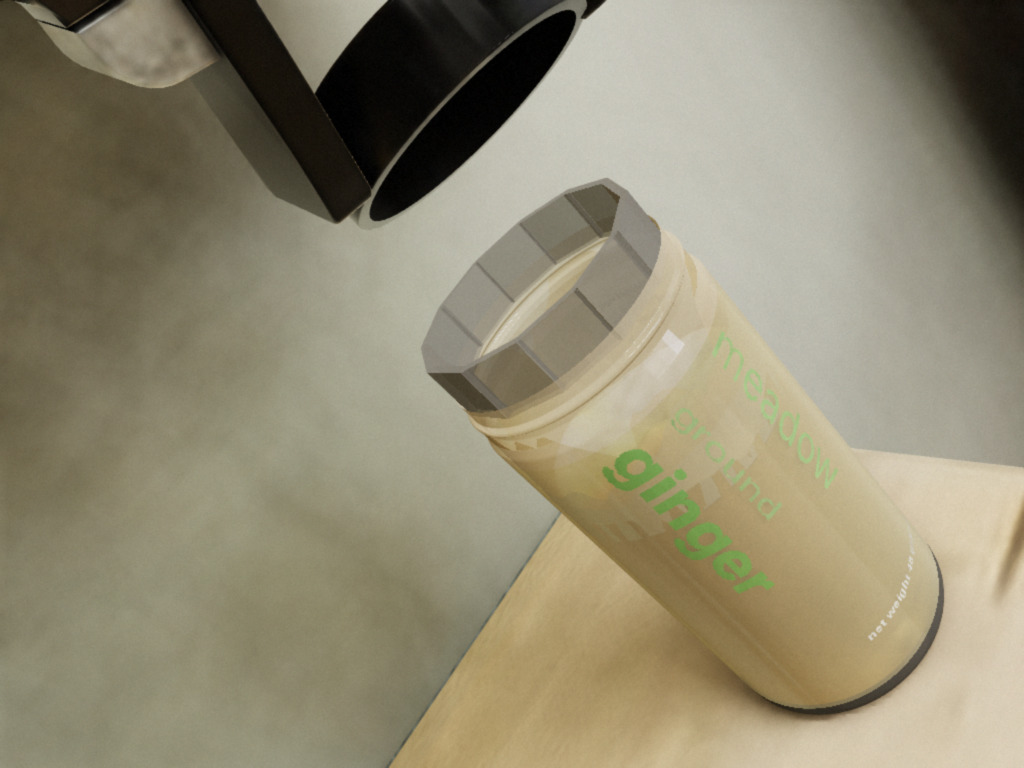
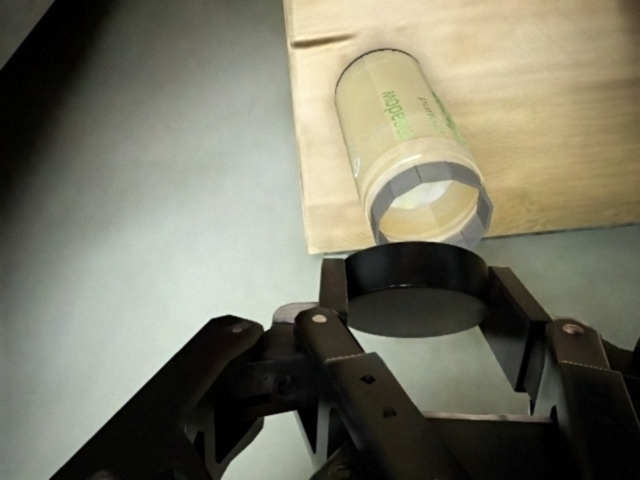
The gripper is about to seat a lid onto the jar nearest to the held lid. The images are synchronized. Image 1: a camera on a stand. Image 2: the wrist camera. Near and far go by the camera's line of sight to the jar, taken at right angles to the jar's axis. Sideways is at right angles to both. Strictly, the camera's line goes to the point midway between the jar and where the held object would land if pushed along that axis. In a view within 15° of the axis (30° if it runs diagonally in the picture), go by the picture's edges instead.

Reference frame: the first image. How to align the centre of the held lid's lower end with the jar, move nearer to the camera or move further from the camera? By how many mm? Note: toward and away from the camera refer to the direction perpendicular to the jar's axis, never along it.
nearer, 8 mm
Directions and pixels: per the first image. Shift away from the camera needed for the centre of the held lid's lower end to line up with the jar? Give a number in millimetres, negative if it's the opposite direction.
-8
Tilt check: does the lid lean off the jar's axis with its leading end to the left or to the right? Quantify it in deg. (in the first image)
right, 1°
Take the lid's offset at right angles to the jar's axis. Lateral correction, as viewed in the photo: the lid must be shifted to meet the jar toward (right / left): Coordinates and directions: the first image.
Left
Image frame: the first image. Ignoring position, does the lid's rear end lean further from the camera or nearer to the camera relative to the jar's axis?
further
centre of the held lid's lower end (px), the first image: (473, 121)
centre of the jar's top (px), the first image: (518, 273)
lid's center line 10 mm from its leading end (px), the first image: (428, 74)
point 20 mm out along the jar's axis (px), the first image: (432, 181)
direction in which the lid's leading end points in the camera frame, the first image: [0.69, 0.72, 0.05]
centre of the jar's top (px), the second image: (433, 225)
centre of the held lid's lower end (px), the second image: (410, 274)
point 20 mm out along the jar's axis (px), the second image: (449, 265)
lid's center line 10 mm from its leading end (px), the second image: (411, 303)
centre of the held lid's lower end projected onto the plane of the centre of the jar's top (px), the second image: (397, 232)
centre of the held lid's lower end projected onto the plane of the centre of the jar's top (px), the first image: (556, 217)
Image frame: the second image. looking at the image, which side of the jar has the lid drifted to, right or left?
left
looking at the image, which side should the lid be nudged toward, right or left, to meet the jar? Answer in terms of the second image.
right
